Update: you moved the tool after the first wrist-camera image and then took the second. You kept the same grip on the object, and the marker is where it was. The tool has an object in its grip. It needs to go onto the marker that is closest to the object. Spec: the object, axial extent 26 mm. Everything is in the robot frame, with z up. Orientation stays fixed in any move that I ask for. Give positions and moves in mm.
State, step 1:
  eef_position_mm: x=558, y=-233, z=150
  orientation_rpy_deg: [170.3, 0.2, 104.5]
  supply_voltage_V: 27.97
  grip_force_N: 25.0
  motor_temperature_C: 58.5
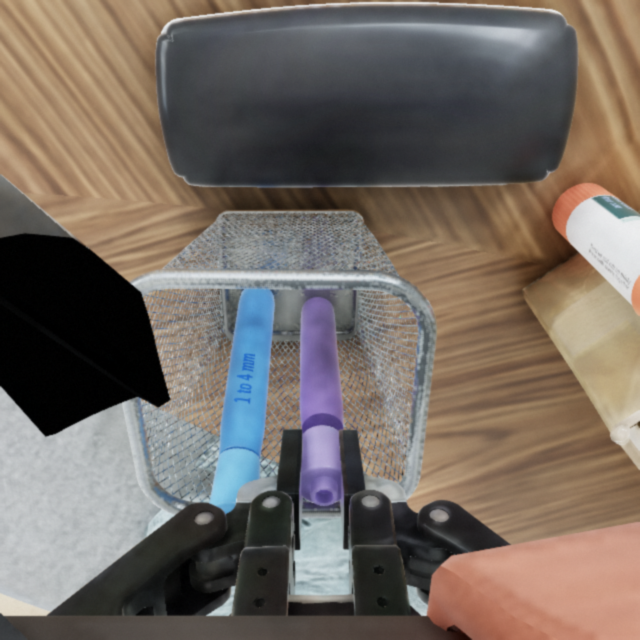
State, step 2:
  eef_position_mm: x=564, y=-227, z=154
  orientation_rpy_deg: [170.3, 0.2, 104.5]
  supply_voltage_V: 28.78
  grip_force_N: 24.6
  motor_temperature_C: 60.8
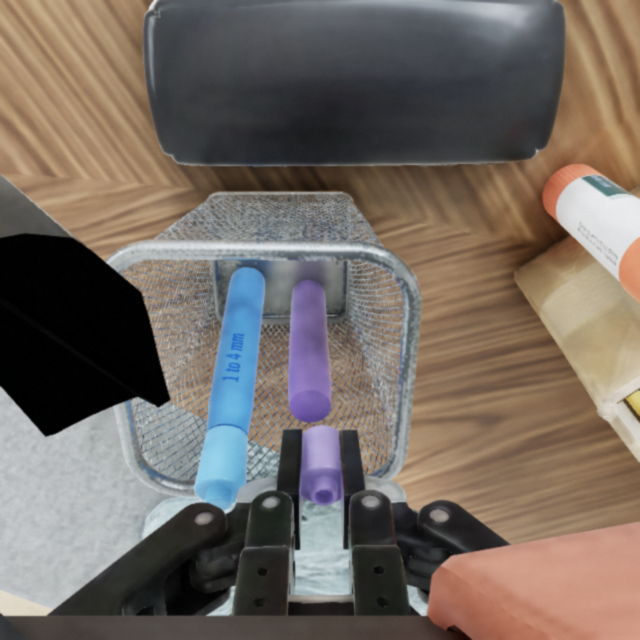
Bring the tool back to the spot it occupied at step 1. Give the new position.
x=558, y=-233, z=150
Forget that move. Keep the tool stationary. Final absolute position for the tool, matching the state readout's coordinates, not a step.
x=564, y=-227, z=154
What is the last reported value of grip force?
24.6 N
